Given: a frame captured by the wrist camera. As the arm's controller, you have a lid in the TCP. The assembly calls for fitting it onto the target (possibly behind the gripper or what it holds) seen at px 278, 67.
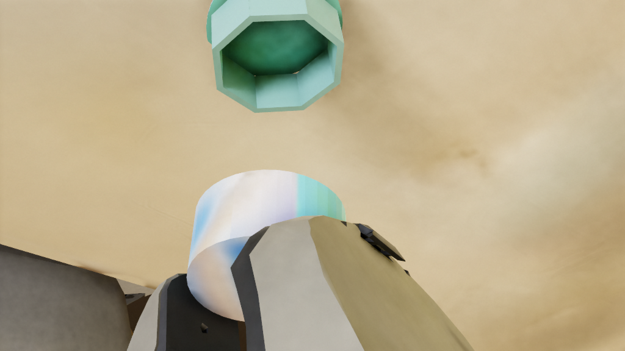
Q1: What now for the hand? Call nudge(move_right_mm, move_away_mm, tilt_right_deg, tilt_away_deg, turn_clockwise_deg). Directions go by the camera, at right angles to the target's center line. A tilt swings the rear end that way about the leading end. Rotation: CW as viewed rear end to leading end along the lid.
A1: nudge(4.3, -14.7, 5, -2, 0)

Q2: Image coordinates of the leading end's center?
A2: (269, 220)

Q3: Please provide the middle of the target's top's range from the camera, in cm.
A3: 12.6 cm

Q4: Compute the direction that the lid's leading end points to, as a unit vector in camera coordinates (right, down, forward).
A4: [-0.01, -0.81, 0.59]

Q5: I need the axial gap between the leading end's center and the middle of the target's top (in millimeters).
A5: 27.4 mm

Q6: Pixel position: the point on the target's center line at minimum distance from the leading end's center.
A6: (289, 172)

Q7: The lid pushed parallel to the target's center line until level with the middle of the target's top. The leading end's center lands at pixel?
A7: (262, 118)
